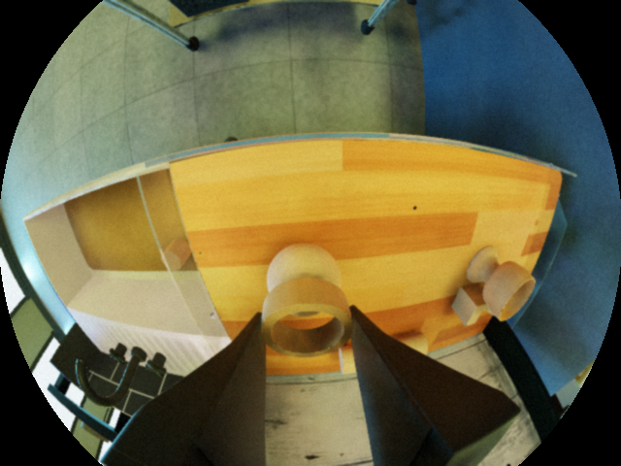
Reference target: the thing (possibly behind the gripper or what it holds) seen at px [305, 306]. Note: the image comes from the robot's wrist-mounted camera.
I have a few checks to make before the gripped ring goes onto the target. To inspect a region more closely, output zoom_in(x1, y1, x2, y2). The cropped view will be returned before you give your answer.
zoom_in(230, 220, 380, 370)
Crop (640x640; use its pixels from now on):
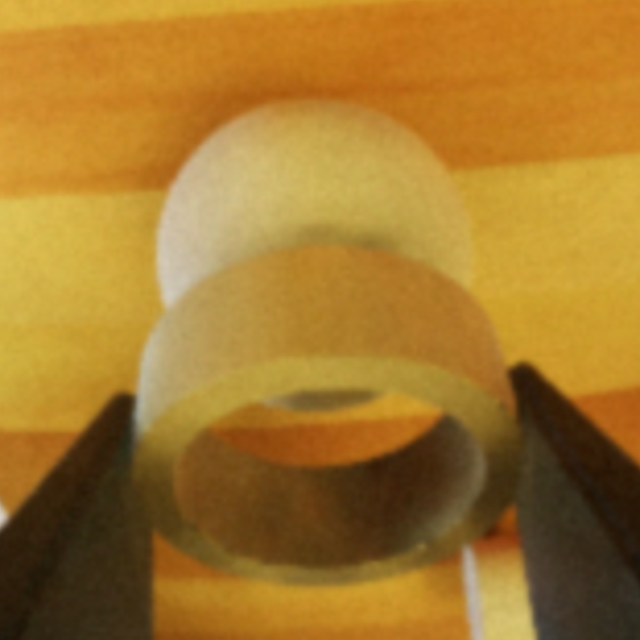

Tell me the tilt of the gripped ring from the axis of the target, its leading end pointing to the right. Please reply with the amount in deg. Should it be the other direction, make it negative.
-1

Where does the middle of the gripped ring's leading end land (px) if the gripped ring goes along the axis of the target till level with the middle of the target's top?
(322, 380)

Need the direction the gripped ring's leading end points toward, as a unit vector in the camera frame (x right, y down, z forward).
[-0.07, -0.46, 0.89]

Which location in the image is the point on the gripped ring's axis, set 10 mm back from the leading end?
(327, 450)

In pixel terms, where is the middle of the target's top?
(320, 368)

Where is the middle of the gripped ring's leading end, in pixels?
(322, 382)

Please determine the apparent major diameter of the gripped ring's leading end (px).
358 px

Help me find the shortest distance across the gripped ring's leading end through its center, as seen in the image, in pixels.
240 px

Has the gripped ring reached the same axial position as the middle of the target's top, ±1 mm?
Yes

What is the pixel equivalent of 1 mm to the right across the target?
8.9

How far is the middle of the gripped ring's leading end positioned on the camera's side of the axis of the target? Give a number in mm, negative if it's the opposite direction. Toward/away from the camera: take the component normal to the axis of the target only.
-2

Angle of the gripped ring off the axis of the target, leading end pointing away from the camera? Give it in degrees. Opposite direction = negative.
-1

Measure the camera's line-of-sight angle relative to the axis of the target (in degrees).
46 deg
